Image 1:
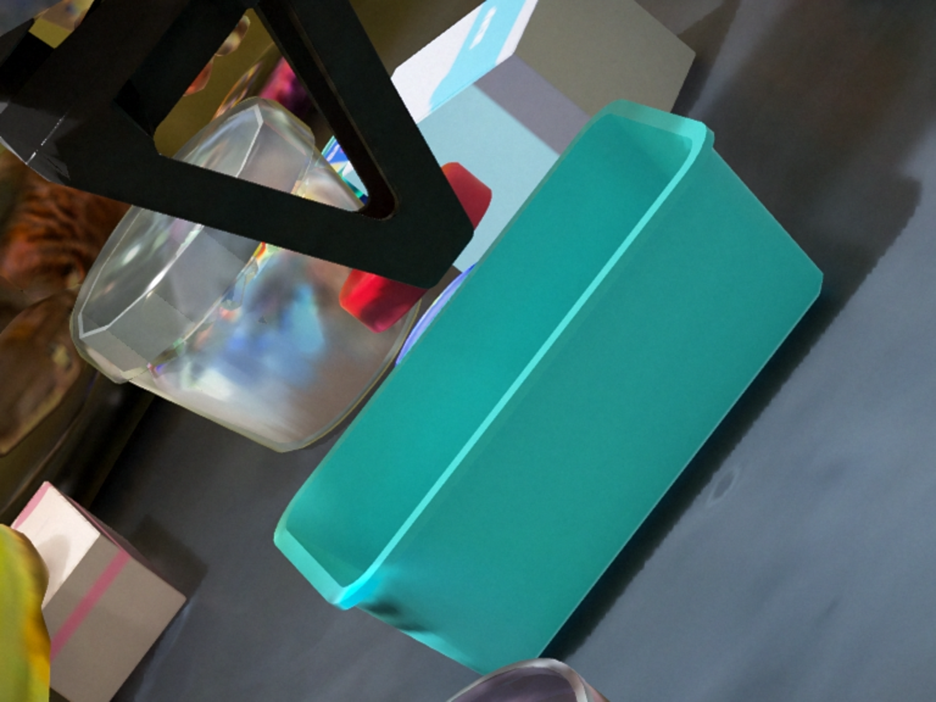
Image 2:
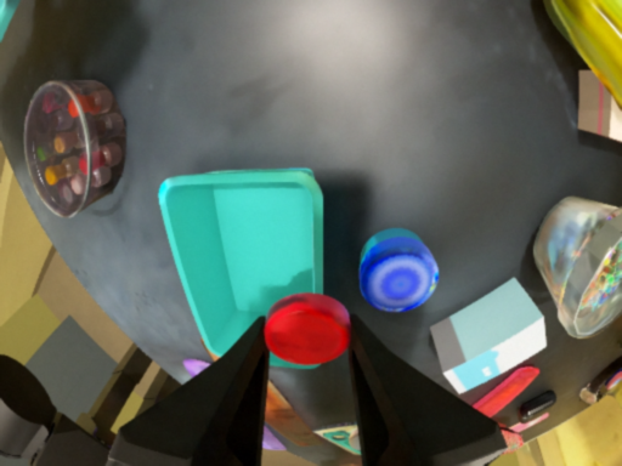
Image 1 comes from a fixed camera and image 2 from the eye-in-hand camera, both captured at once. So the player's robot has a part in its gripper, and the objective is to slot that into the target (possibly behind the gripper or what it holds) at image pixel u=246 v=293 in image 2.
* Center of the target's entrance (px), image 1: (482, 341)
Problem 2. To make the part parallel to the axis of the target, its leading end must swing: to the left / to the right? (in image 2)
Right
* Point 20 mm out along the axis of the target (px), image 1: (400, 276)
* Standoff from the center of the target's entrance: 8.6 mm
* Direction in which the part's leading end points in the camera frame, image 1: [0.76, 0.62, 0.17]
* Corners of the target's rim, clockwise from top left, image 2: (162, 185), (312, 181), (316, 366), (213, 353)
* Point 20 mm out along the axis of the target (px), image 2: (232, 324)
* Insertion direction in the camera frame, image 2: [0.11, -0.44, 0.89]
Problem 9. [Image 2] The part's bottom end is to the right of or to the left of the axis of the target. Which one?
Right
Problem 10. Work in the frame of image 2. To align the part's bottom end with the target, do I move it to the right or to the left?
Left
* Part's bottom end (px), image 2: (307, 323)
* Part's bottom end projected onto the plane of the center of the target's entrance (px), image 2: (309, 310)
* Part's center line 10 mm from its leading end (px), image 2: (307, 341)
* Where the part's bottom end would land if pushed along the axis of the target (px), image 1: (468, 289)
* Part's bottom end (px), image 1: (434, 262)
